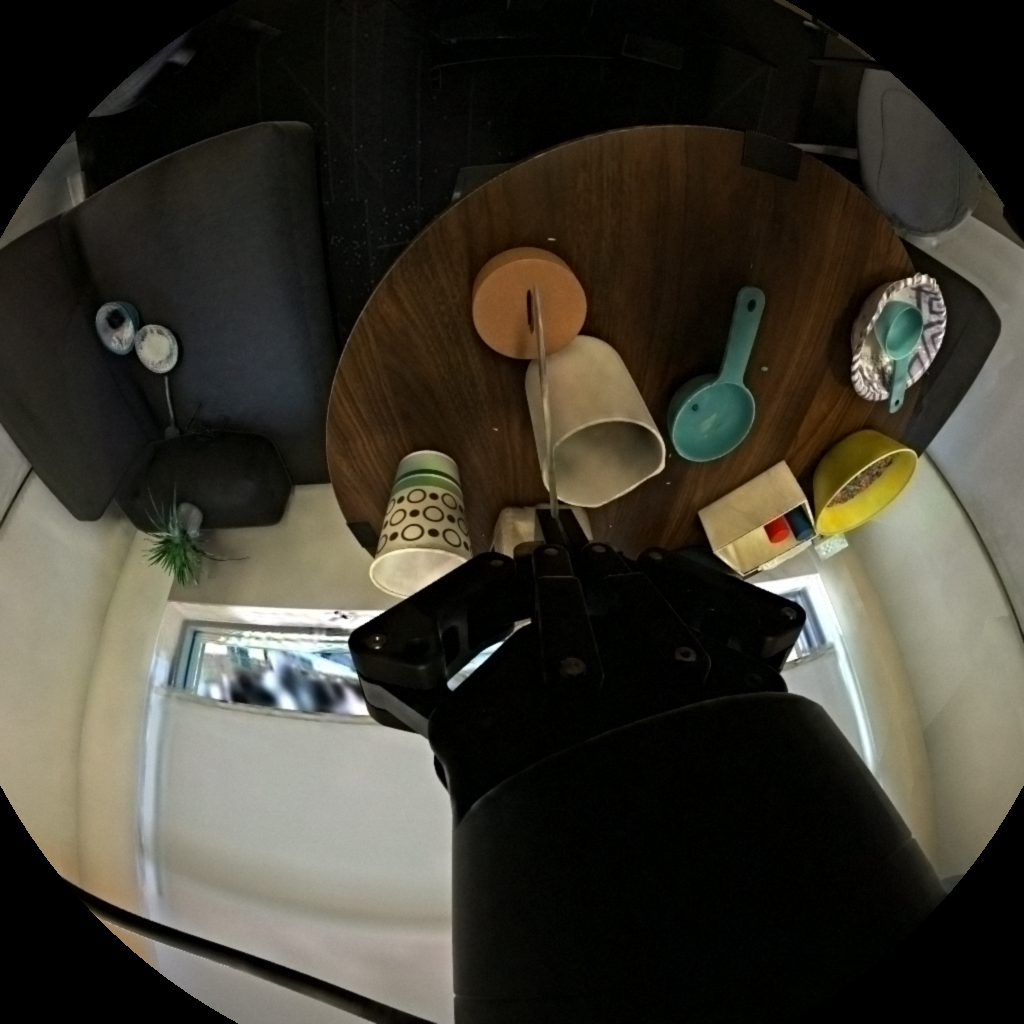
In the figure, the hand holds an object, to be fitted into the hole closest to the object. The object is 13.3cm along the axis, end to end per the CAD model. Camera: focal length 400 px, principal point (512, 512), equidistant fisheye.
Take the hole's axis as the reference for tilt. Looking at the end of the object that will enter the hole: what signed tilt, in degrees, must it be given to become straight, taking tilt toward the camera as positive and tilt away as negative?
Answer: -23°
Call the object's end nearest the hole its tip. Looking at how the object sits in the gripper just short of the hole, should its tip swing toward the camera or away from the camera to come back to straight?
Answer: Its tip should swing 23° away from the camera.
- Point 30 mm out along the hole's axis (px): (537, 334)
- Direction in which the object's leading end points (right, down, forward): [-0.05, -0.98, 0.21]
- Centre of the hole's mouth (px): (530, 312)
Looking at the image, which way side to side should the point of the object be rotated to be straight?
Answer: Left
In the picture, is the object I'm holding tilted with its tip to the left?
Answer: No
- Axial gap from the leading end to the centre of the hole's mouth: 35.9 mm
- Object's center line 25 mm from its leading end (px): (539, 339)
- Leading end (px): (535, 302)
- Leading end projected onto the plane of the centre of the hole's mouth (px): (527, 279)
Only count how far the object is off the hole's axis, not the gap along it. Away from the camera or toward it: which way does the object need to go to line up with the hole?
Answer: away
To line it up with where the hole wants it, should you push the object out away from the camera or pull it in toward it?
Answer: Push out
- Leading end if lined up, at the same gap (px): (538, 338)
